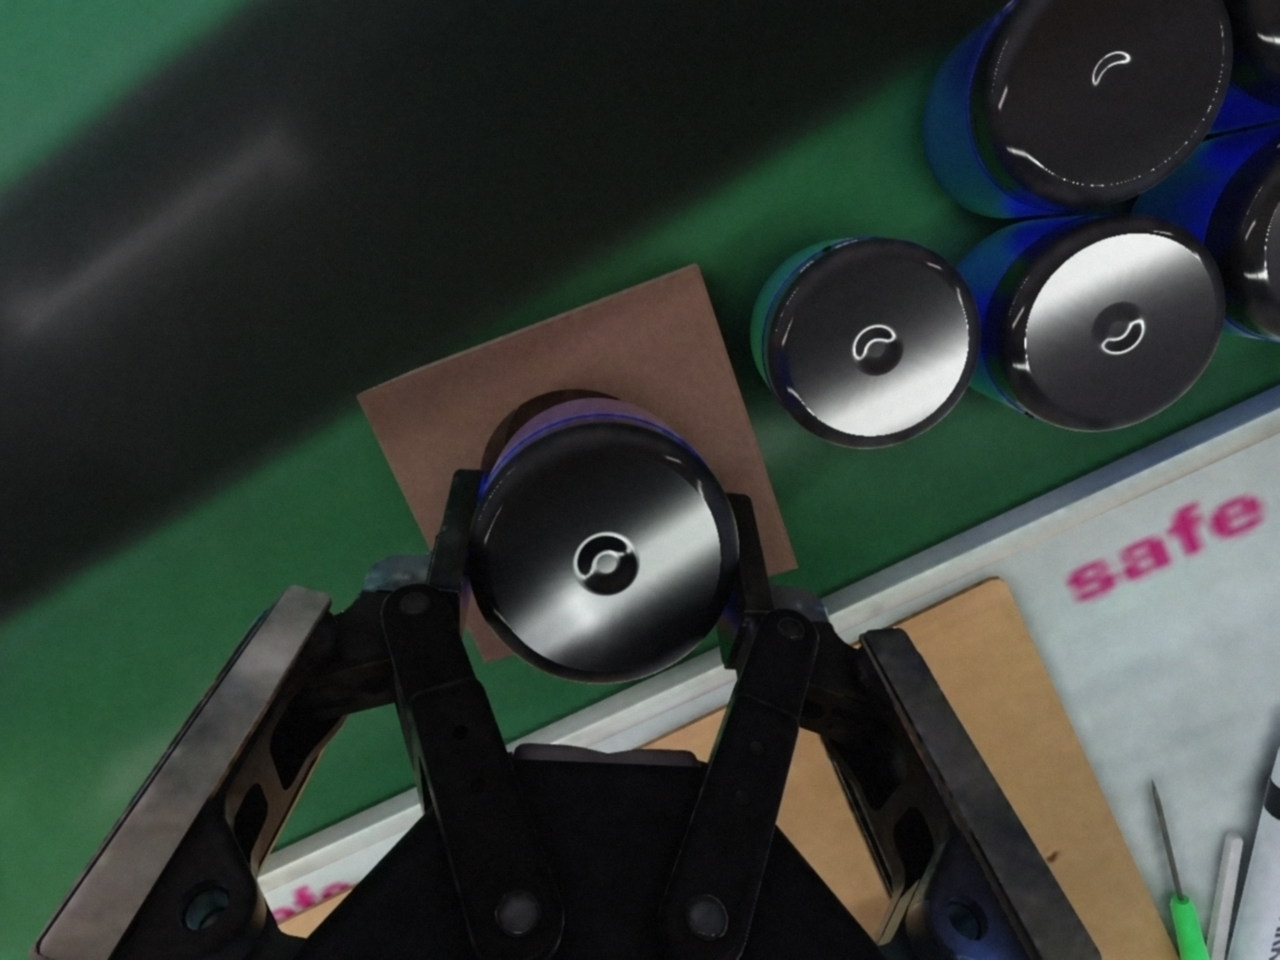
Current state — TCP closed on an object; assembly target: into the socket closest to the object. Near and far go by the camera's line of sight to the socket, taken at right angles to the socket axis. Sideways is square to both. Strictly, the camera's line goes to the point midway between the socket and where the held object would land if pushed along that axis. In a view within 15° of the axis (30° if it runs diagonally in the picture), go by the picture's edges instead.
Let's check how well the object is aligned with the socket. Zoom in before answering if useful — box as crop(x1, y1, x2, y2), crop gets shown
crop(370, 260, 820, 710)
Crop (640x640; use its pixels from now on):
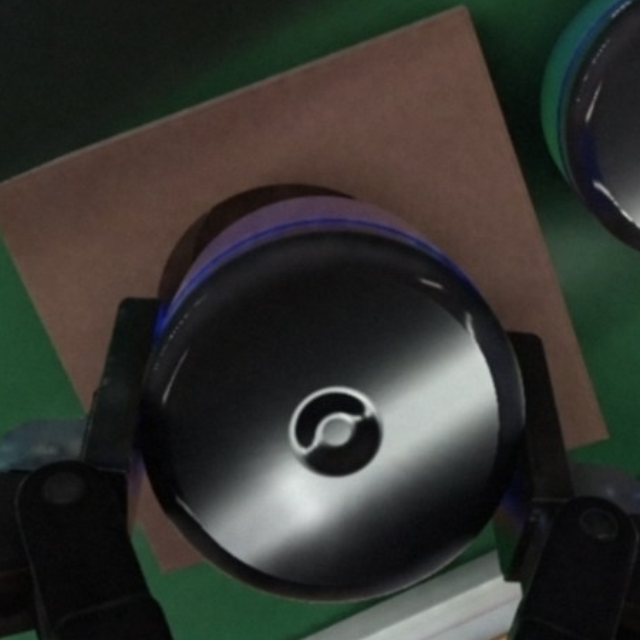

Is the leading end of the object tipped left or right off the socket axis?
Left

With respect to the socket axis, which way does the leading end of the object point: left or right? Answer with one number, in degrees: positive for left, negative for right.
+6.3
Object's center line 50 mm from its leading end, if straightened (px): [284, 455]

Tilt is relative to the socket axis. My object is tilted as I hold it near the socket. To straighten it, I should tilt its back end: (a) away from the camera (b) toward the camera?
a

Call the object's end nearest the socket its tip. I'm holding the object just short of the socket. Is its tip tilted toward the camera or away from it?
Away from the camera.
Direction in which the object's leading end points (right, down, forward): [-0.10, -0.21, 0.97]
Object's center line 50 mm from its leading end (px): [335, 425]
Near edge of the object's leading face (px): [374, 205]
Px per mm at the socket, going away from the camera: 4.5

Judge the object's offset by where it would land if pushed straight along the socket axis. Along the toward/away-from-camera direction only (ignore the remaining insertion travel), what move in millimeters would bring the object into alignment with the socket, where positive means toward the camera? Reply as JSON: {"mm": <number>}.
{"mm": -3.1}

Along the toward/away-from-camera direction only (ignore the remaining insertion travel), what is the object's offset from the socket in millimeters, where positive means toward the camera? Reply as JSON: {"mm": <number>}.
{"mm": 3.1}
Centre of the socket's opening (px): [296, 324]
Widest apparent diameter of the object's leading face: 301 px
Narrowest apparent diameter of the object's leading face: 290 px
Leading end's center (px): [321, 346]
